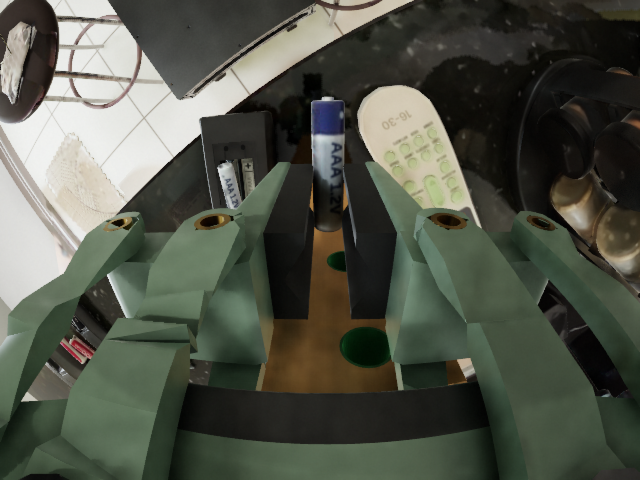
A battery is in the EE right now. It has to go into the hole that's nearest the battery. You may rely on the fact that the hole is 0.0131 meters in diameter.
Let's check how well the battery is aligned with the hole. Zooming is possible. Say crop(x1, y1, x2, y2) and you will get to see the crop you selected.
crop(250, 100, 430, 280)
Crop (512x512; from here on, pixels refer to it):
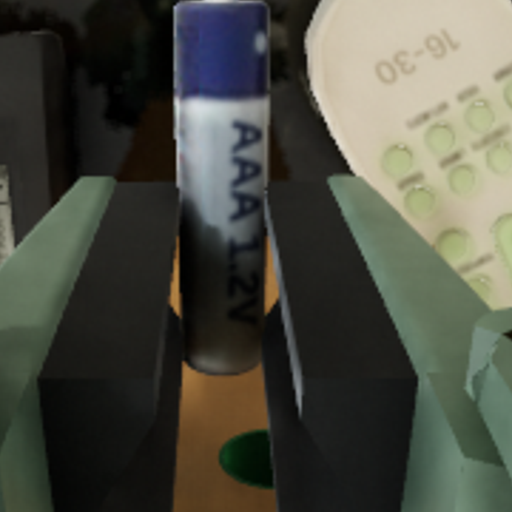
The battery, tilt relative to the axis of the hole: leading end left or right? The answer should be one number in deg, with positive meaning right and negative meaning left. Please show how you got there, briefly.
Leading end at [222, 361]
30 mm back along its center line: [222, 120]
If it were straight, that would be at [224, 120]
The difference has a component of 1.6 px left
At about 9.01 px/mm, that's 1.6 / 9.01 = 0.2 mm
Its rear end leans asin(0.2 / 30) = 0° that way
=> 0
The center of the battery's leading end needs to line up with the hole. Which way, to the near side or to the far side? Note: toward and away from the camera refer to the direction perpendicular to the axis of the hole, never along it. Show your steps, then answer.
Leading end at [222, 361], hole at [274, 457]
Gap along the axis ≈ 12.6 mm
Pushed straight in, it lands at [221, 447]
Its miss has a component of 8.5 px to the far side
Scale that way ≈ 4.14 px/mm
Offset = 8.5 / 4.14 = 2.1 mm
=> near side
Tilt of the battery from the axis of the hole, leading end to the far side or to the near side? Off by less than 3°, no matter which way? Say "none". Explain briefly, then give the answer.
If it were straight, the battery would be seen about 63° from end-on
It's seen about 63° from end-on
Its rear end leans 63 - 63 = 0°
=> none
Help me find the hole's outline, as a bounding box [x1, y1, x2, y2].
[224, 431, 325, 486]
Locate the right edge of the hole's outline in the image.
[325, 458]
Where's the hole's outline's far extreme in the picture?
[274, 431]
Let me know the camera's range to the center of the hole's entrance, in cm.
11.1 cm
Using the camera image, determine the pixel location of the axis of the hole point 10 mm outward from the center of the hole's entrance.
[277, 389]
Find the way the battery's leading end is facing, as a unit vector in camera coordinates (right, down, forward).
[0.01, 0.87, 0.49]
